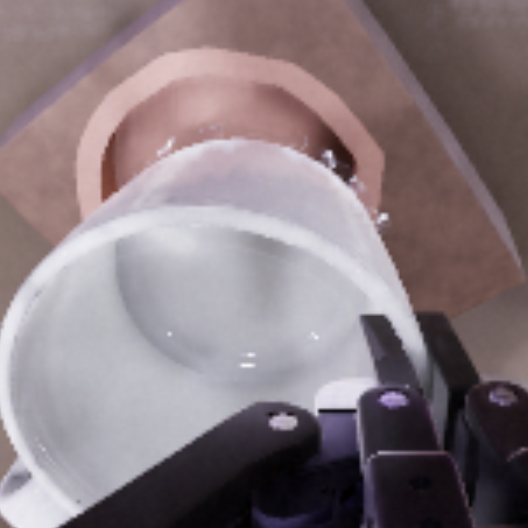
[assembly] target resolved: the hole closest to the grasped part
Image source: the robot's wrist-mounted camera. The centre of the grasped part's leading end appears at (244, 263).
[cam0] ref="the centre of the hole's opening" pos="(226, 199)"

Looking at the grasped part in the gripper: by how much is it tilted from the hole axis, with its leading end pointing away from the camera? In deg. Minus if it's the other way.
8
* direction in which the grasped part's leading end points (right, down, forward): [0.08, -0.52, 0.85]
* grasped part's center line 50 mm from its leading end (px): (223, 365)
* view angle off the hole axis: 30 deg
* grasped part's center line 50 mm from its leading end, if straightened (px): (225, 389)
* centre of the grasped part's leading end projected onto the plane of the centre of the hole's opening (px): (253, 204)
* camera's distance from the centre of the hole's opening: 24.0 cm
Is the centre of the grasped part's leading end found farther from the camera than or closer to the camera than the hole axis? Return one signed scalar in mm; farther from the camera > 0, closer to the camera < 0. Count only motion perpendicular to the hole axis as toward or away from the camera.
0.3
